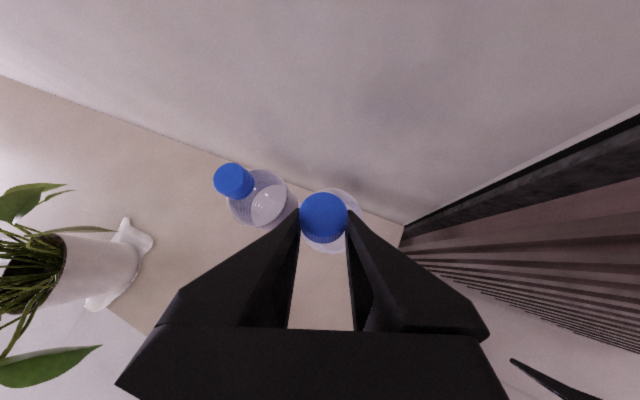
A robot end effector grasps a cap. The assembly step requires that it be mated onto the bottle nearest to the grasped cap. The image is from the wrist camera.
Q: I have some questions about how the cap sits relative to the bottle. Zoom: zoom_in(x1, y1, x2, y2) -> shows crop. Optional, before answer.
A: zoom_in(250, 170, 370, 290)
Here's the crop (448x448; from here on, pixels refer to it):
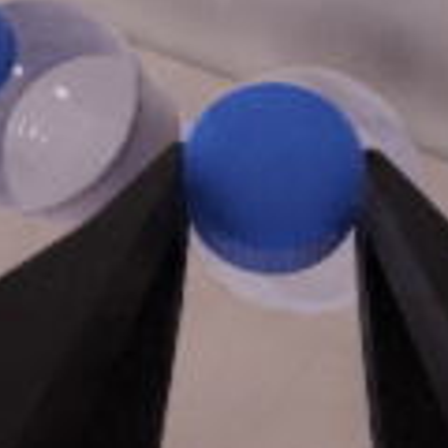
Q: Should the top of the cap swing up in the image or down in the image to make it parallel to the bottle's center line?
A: down
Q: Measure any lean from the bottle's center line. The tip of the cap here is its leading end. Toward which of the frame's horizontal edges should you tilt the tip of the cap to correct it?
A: Toward the top edge
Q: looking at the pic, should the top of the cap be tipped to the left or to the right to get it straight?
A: left
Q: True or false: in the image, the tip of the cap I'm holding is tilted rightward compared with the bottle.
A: False
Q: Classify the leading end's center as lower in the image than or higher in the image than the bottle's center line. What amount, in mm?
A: lower, 13.7 mm
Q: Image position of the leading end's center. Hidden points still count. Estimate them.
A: (272, 189)
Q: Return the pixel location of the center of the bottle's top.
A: (276, 138)
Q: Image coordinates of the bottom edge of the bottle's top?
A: (277, 202)
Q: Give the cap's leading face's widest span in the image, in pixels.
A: 174 px
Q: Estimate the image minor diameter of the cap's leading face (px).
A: 162 px
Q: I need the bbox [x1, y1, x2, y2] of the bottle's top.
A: [214, 77, 340, 200]
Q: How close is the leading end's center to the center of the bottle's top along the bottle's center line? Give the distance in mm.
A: Unclear at this size: about 6 to 21 mm. A closer look would settle it.
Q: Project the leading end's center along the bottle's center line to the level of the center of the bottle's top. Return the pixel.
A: (283, 205)
